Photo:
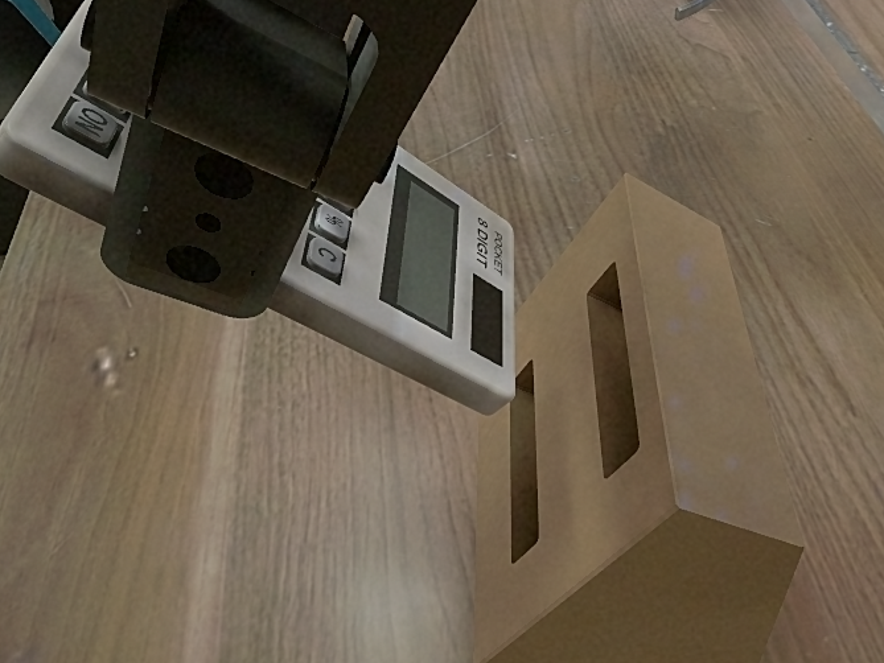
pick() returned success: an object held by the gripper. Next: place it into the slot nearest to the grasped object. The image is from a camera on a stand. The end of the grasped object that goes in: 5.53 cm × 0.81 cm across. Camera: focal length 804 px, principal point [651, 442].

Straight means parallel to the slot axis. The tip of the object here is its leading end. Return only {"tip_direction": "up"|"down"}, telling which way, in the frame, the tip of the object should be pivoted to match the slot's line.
{"tip_direction": "up"}

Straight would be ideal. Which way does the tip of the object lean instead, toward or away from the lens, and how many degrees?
Away from the lens, 6.9°
